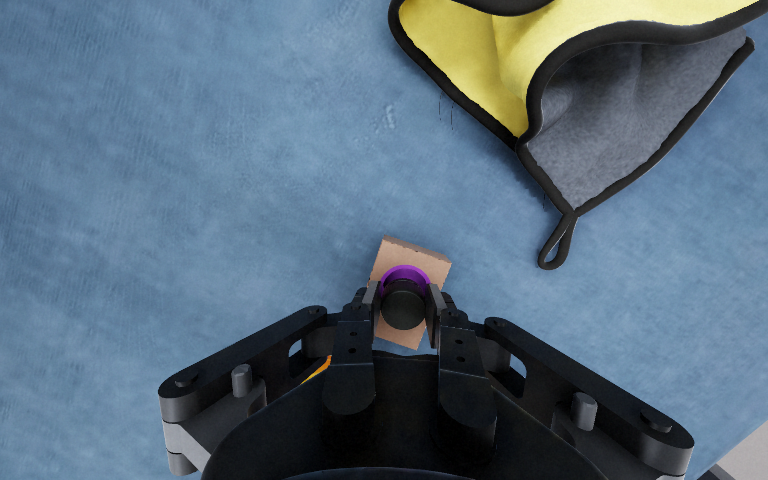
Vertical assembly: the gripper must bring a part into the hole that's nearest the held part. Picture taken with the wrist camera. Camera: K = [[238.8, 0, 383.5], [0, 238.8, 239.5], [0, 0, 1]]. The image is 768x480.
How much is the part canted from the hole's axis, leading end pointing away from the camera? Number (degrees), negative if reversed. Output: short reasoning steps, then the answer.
If it were straight, the part would be seen about 24° from end-on
It's seen about 28° from end-on
Its back end leans 28 - 24 = 4° away from the camera, so its leading end points towards the camera
Answer: -4
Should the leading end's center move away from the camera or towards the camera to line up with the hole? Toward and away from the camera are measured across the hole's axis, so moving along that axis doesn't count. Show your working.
Leading end at (402, 297), hole at (405, 290)
Gap along the axis ≈ 1.9 mm
Pushed straight in, it lands at (402, 296)
Its miss has a component of 5.9 px away from the camera
Scale that way ≈ 1.37 px/mm
Offset = 5.9 / 1.37 = 4.3 mm
Answer: towards
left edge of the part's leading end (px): (381, 298)
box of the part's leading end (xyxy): [382, 278, 424, 316]
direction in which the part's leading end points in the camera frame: [0.06, -0.26, 0.97]
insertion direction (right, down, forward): [0.06, -0.17, 0.98]
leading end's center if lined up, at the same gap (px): (405, 291)
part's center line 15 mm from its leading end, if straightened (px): (403, 307)
